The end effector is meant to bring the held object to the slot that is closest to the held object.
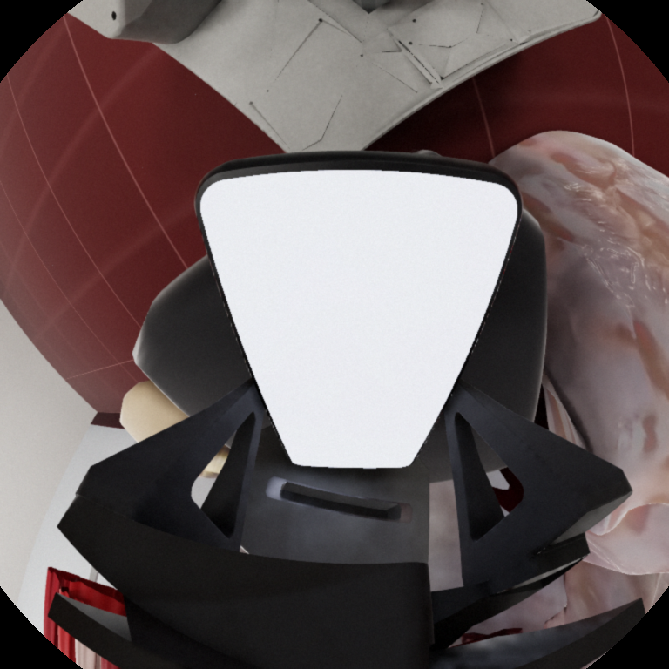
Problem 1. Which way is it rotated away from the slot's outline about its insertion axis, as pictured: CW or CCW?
CCW
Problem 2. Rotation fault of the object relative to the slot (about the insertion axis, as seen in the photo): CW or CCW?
CCW
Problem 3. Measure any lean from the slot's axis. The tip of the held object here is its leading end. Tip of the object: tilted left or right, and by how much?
Right by 17.5°
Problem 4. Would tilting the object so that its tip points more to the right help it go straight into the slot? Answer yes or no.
no
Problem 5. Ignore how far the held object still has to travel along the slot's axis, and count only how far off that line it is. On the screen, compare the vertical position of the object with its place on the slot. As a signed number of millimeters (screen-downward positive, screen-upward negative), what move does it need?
+24.6 mm
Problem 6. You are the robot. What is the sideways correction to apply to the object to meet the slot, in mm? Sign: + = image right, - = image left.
-2.2 mm
